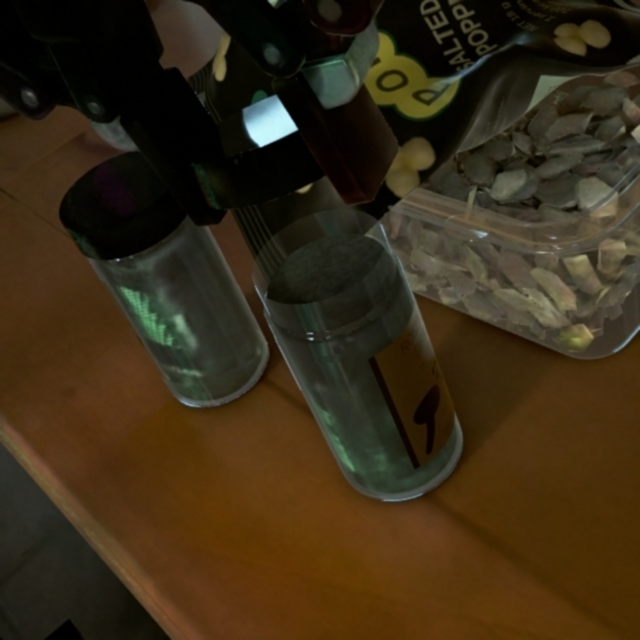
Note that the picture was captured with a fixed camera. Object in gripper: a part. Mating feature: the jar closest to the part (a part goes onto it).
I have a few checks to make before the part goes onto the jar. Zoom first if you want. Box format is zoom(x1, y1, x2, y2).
zoom(120, 60, 480, 420)
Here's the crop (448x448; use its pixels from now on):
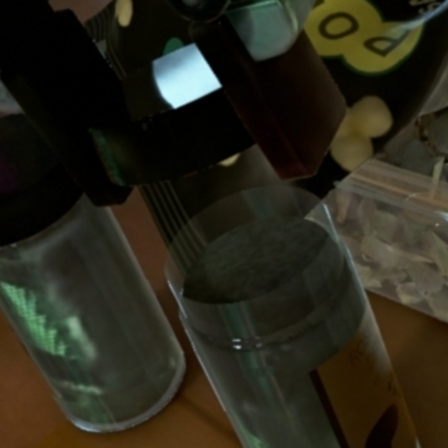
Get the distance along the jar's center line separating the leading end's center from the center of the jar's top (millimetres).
41 mm
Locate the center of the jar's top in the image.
(257, 269)
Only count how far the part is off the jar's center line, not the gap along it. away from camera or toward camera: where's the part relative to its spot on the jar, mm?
toward camera, 3 mm
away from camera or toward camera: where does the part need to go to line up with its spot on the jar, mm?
away from camera, 3 mm
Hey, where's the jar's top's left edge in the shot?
(183, 301)
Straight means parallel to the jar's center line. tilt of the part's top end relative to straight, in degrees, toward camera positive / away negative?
-14.9°
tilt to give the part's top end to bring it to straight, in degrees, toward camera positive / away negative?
+14.9°
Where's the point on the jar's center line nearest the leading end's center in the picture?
(196, 126)
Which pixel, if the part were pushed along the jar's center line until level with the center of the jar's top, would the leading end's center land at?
(266, 275)
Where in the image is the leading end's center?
(206, 132)
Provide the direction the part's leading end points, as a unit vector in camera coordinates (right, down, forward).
[0.37, 0.82, 0.43]
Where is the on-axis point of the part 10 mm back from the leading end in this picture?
(187, 88)
